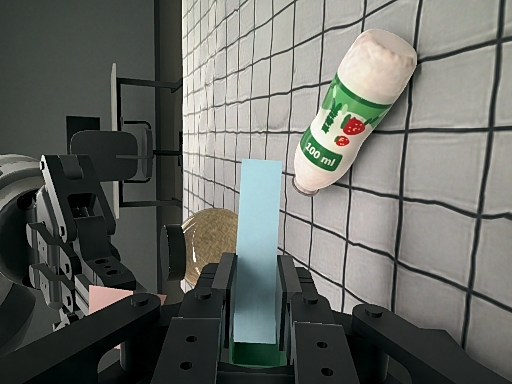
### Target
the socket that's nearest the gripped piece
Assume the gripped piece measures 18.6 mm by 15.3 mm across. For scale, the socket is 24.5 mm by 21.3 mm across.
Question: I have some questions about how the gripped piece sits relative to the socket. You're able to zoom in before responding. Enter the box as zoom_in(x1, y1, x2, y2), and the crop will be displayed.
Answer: zoom_in(110, 124, 370, 384)
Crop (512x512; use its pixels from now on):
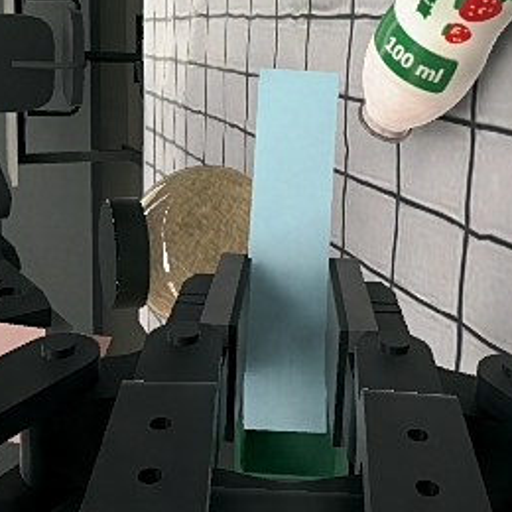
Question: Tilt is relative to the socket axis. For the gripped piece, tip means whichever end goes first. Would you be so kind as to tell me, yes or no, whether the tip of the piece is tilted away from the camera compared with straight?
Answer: No
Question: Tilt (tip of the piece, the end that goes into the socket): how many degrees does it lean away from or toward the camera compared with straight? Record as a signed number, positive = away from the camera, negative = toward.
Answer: -11°
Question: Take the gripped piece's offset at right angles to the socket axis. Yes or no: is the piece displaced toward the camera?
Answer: Yes
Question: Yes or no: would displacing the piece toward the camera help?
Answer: No
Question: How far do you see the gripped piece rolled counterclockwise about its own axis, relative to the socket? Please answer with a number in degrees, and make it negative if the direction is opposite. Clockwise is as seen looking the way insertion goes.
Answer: 0
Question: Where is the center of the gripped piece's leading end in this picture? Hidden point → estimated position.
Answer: (282, 416)
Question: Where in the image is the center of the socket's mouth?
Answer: (294, 444)
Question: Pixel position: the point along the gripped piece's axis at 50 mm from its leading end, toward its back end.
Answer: (294, 187)
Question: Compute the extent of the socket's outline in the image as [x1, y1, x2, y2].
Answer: [237, 414, 351, 478]
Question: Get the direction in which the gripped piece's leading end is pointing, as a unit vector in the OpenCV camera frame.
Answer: [-0.05, 1.00, 0.00]
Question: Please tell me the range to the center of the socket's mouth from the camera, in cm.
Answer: 17.7 cm
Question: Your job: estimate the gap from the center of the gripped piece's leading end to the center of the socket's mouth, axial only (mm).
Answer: 10.3 mm
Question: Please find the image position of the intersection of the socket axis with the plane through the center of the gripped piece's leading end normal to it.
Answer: (296, 403)
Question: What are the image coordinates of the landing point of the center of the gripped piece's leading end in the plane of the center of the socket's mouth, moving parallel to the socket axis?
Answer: (279, 458)
